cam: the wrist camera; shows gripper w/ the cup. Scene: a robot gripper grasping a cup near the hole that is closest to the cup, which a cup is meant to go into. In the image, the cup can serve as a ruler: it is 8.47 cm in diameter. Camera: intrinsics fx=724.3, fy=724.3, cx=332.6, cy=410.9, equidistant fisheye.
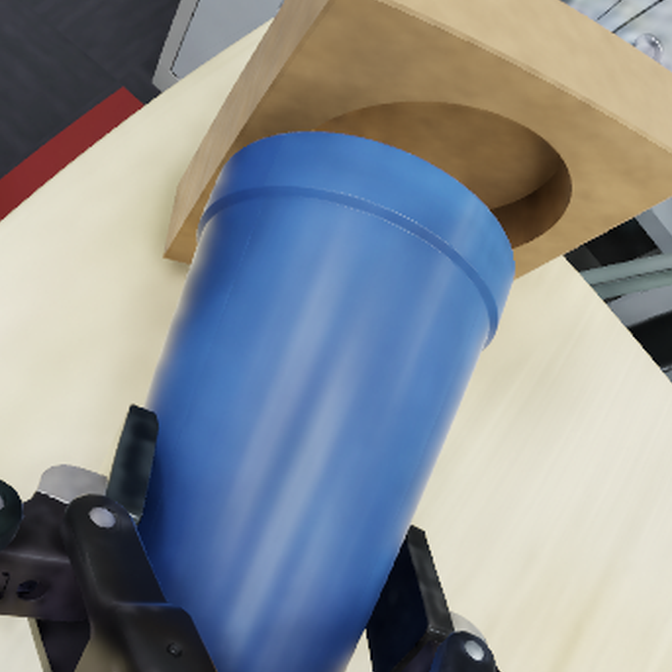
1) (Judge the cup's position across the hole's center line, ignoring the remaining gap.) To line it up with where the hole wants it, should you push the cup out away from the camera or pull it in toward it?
Push out
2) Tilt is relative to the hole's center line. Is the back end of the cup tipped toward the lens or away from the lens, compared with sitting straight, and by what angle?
Toward the lens, 6°
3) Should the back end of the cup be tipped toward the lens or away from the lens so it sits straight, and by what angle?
Away from the lens, 6°
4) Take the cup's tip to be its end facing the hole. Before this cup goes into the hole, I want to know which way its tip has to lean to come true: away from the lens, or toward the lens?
Toward the lens
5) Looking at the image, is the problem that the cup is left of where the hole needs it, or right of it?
It's left of it.
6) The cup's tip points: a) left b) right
b
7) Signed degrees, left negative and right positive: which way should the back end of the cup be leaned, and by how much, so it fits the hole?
+13°
